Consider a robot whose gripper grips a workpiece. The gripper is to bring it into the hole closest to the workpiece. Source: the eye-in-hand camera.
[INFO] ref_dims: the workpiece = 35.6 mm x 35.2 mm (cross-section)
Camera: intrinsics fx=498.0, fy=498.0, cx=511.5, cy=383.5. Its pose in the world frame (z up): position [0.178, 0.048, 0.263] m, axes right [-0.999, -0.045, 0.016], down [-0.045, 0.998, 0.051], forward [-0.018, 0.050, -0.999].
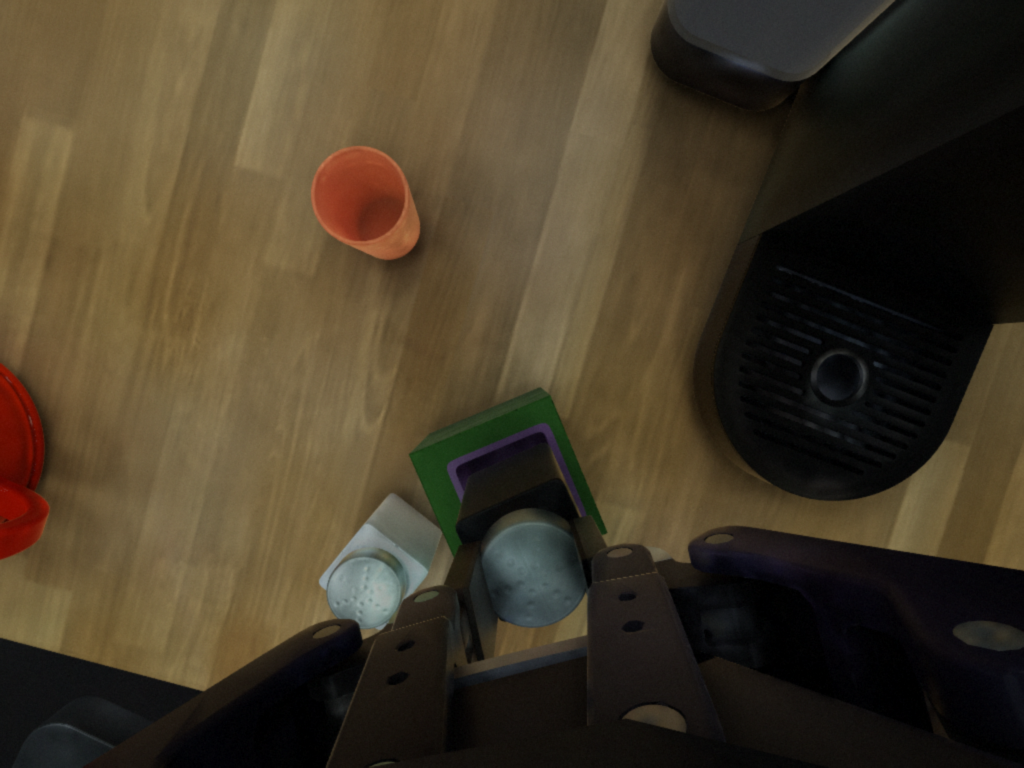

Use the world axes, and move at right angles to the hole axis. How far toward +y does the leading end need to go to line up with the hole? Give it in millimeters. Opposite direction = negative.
0.4
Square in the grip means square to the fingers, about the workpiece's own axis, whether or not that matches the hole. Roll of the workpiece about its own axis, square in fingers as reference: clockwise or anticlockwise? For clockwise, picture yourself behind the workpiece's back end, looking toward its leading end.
Anticlockwise
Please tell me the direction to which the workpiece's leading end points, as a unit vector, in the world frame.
[0.00, -0.05, -1.00]
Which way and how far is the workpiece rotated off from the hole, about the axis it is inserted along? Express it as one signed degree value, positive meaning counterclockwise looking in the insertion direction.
+2°
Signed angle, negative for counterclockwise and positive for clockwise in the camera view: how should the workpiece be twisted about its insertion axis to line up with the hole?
2°
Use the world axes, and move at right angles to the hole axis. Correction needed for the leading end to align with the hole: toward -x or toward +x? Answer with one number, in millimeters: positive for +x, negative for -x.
2.7
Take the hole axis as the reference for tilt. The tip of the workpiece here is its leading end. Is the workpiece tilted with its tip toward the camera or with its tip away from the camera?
It's tilted 3° with its tip toward the camera.
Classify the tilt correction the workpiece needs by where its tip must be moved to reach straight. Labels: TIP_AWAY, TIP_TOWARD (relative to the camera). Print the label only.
TIP_AWAY
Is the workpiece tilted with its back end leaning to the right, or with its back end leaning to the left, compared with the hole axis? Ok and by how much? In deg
Left, 1°
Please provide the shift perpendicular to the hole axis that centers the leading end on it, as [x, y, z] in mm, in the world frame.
[2.7, 0.4, 0.0]
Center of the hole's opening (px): [517, 492]
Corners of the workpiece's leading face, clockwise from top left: [465, 476], [547, 439], [582, 517], [502, 553]
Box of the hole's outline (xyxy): [453, 429, 580, 554]
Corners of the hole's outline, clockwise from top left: [453, 467], [543, 429], [580, 517], [491, 554]
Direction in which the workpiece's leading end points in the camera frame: [-0.01, -0.10, 0.99]
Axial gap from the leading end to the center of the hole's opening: 7.9 mm
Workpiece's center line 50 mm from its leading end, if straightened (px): [531, 543]
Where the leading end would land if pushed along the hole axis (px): [523, 491]
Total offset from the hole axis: 2.7 mm
